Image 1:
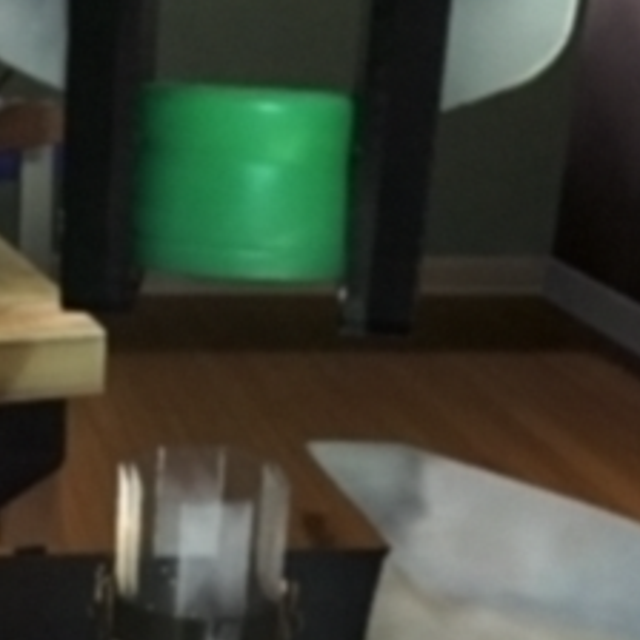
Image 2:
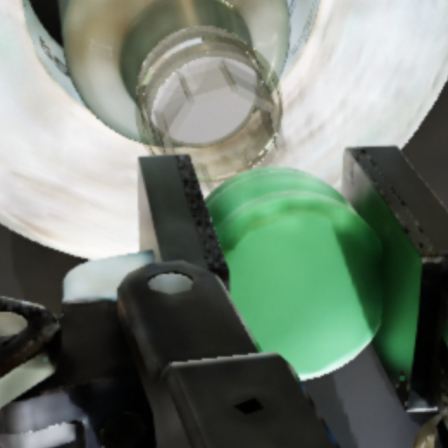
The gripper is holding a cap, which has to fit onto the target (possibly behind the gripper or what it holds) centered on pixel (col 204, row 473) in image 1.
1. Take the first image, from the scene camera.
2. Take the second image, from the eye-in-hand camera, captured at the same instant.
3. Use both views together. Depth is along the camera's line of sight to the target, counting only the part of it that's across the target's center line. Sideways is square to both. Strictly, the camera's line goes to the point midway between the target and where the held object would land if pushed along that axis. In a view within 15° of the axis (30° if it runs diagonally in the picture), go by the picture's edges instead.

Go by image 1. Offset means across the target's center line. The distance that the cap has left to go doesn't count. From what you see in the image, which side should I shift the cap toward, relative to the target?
The left
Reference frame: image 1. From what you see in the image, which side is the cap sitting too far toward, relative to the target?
The right
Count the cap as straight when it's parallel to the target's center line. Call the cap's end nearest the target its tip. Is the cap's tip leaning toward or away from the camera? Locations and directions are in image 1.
It's leaning toward the camera.
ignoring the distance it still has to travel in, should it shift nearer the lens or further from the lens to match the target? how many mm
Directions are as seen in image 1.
further from the lens, 6 mm
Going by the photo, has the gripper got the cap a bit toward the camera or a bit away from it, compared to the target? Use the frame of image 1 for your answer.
A bit toward the camera, 6 mm.
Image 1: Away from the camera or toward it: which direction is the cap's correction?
Away from the camera.
